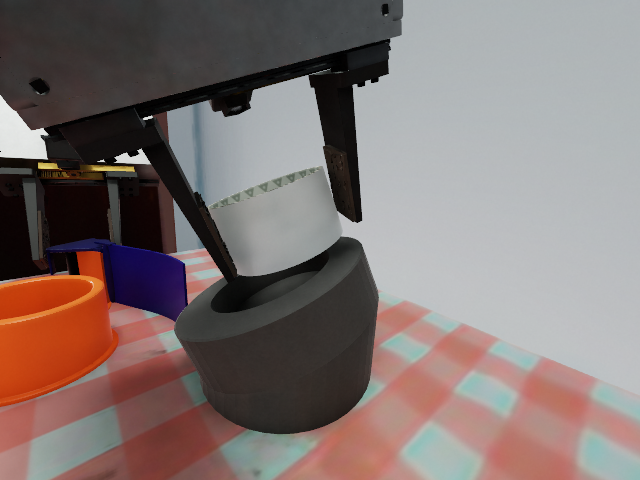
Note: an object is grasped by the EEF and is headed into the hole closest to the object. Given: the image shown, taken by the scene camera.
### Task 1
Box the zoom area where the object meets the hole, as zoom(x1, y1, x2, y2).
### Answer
zoom(180, 90, 420, 330)
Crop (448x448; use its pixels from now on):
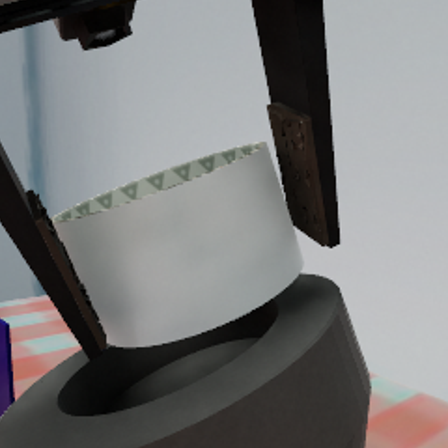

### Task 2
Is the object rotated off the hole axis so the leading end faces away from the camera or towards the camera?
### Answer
away

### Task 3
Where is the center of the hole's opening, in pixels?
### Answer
(170, 346)

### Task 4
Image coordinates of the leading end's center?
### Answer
(202, 290)

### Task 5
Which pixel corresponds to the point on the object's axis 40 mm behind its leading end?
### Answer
(163, 190)

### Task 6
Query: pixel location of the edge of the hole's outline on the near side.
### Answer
(180, 389)

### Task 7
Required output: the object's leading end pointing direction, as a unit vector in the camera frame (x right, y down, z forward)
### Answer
[0.32, 0.89, 0.32]

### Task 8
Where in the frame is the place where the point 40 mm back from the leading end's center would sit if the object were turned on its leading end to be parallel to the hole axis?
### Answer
(160, 191)

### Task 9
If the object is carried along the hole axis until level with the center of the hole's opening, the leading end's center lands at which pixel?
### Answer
(214, 318)
